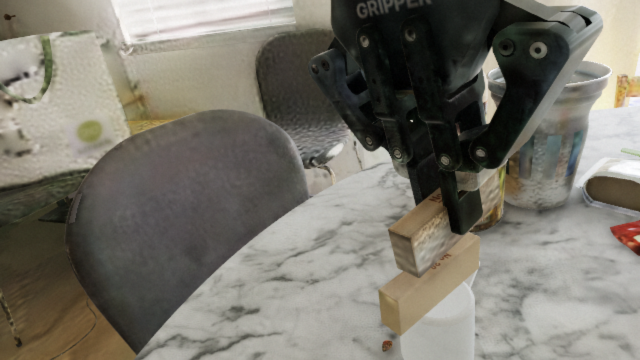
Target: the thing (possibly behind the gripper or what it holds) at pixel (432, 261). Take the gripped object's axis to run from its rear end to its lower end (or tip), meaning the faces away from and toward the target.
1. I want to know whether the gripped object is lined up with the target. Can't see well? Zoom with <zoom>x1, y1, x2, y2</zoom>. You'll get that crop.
<zoom>350, 130, 580, 360</zoom>
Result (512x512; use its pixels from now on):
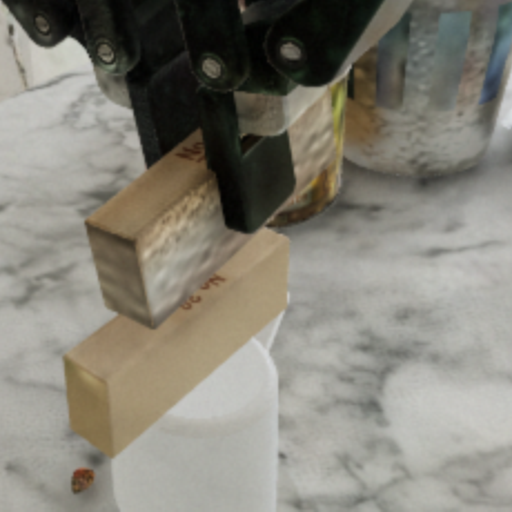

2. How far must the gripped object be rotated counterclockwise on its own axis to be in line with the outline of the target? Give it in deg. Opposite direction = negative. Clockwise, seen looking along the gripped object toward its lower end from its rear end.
-1

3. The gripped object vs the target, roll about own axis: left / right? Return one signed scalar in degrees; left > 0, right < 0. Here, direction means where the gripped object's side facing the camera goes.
-1

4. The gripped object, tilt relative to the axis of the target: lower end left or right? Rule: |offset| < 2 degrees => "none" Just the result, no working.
right

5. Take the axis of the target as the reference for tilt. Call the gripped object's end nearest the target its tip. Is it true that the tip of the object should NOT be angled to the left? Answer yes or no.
no

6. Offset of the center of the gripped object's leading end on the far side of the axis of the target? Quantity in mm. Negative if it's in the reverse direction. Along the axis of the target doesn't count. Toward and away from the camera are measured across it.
-2

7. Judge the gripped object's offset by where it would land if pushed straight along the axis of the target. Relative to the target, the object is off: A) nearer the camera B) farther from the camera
A

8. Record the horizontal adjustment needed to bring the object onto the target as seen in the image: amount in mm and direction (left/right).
11 mm left

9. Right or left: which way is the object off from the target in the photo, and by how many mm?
Right, 11 mm

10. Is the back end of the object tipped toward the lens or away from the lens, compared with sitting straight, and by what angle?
Toward the lens, 2°

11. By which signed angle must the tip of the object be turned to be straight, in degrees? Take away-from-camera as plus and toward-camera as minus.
-2°

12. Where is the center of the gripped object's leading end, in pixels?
[227, 229]

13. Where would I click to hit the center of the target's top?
[182, 292]

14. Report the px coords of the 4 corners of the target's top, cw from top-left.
[58, 354], [244, 216], [293, 237], [106, 386]

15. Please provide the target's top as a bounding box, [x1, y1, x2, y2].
[58, 216, 293, 386]

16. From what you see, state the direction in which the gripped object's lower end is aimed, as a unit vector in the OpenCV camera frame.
[0.27, 0.86, 0.43]

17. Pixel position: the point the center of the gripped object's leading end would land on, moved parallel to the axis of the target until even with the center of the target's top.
[227, 300]

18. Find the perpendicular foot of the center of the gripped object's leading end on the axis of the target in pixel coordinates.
[181, 222]
